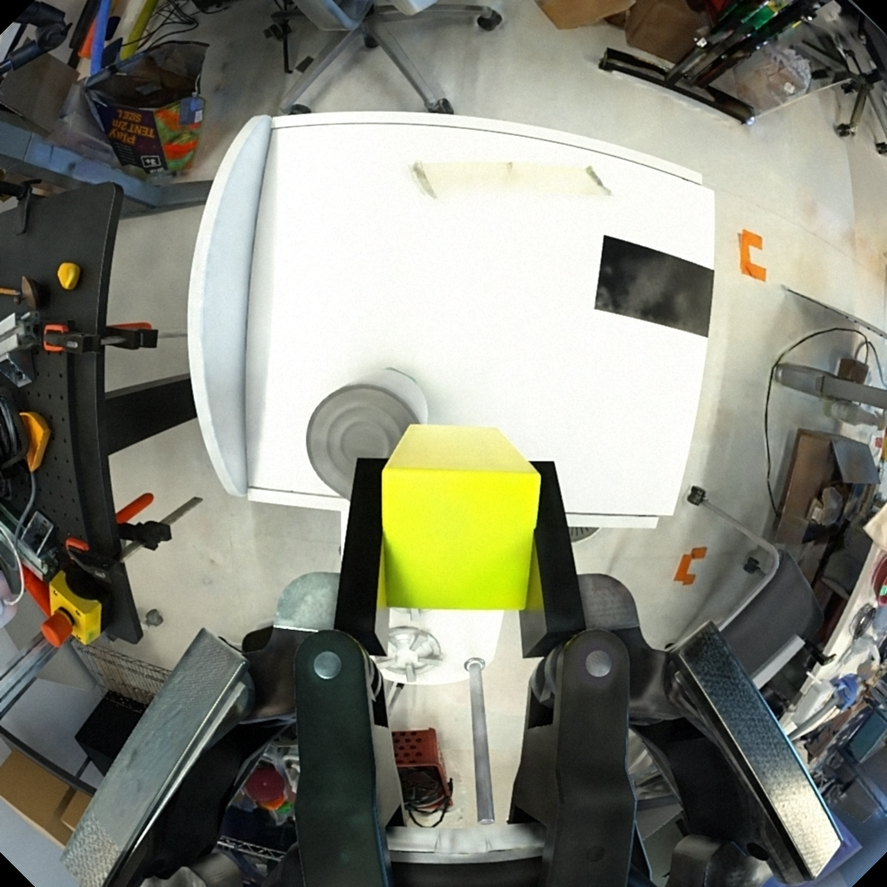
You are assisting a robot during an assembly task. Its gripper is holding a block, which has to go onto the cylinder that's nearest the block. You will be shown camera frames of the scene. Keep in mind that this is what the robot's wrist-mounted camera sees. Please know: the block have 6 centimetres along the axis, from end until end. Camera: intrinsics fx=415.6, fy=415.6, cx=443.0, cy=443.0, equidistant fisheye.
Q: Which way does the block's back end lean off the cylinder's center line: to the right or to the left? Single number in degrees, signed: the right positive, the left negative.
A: -2.2

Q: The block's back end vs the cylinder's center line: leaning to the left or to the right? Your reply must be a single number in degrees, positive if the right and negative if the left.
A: -2.2

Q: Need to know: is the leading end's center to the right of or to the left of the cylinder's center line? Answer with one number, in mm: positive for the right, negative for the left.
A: 31.4

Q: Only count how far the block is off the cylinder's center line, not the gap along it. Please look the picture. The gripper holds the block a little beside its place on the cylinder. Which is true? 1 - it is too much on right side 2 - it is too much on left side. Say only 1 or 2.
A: 1

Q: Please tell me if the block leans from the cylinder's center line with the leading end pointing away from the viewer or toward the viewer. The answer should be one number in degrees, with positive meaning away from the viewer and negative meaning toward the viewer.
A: 4.2

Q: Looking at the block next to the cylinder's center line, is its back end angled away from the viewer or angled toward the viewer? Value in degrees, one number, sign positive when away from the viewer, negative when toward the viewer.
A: -4.2
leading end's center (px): [452, 469]
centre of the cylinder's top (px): [362, 447]
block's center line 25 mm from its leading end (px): [454, 492]
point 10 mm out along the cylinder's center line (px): [357, 455]
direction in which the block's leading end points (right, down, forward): [0.00, -0.18, 0.98]
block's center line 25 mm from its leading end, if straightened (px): [456, 499]
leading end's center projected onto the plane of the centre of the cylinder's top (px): [451, 459]
